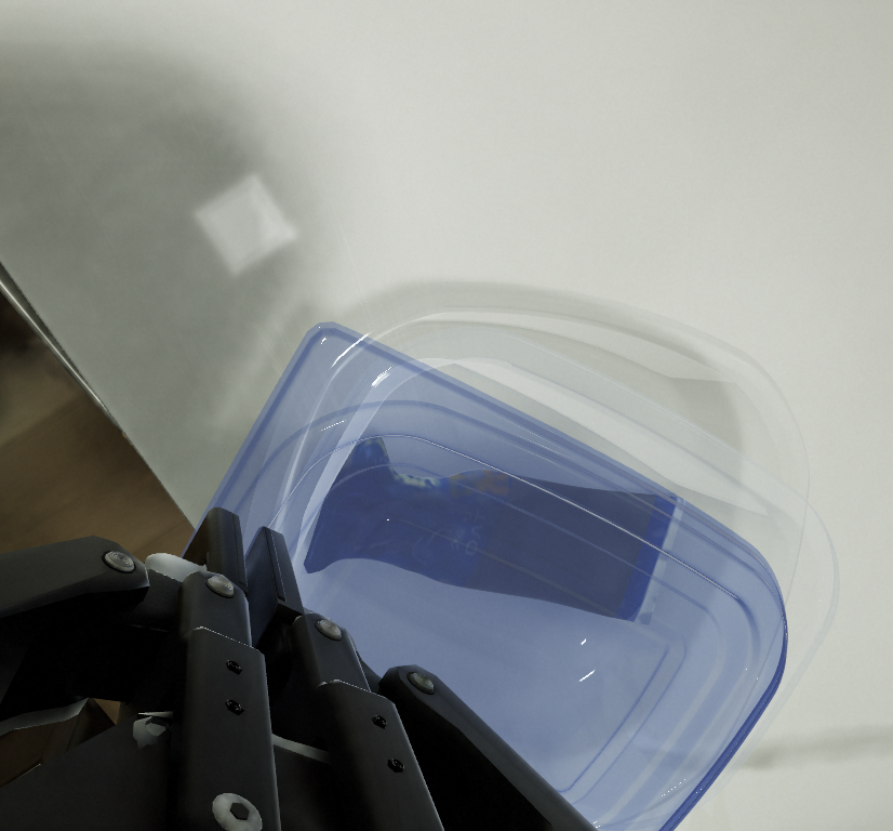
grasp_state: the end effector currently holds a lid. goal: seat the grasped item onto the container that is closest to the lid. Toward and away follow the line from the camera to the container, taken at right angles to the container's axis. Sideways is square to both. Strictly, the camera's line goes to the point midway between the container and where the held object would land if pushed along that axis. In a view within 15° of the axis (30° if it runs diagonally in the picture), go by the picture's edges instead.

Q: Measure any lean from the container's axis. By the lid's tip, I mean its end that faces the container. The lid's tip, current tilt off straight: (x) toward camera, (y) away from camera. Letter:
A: x
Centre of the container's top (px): [559, 601]
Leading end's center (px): [481, 660]
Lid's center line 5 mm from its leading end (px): [486, 671]
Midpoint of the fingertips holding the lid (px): [228, 558]
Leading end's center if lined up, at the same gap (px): [574, 619]
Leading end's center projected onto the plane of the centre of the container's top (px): [470, 640]
